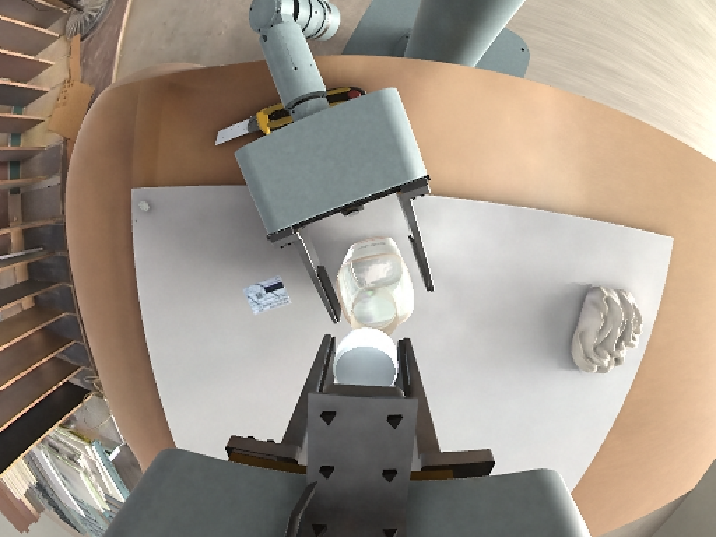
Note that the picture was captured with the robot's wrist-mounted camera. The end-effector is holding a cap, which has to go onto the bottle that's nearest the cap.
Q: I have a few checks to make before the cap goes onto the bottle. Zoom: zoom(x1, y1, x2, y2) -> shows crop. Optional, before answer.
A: zoom(270, 250, 410, 390)
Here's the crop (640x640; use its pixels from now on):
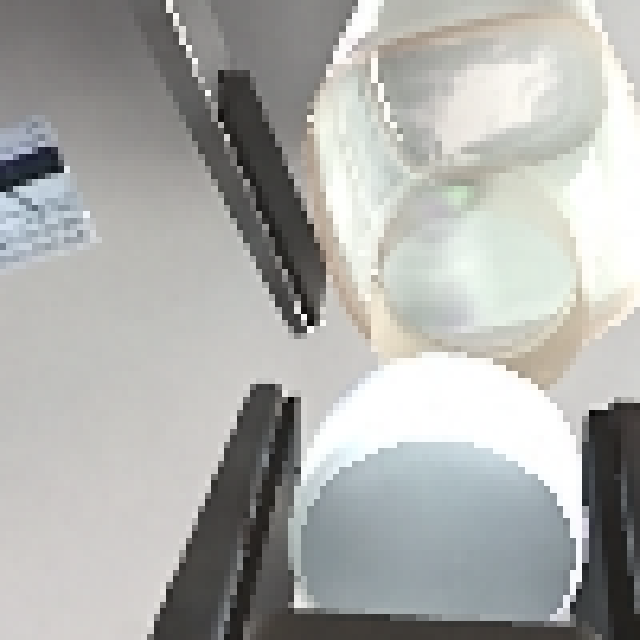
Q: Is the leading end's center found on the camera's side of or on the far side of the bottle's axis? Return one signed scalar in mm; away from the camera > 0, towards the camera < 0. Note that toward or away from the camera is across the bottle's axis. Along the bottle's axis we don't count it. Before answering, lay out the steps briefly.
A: Leading end at (442, 477), bottle at (478, 315)
Gap along the axis ≈ 26.6 mm
Pushed straight on, it lands at (446, 392)
Its miss has a component of 77.9 px away from the camera
Scale that way ≈ 5.97 px/mm
Offset = 77.9 / 5.97 = 13.0 mm
So: 13.0
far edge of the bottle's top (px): (474, 413)
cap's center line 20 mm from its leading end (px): (437, 557)
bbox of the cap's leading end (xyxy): [306, 354, 579, 588]
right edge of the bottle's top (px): (588, 318)
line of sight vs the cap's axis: 30°
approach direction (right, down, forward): [0.05, -0.24, 0.97]
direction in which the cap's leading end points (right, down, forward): [0.06, -0.25, 0.97]
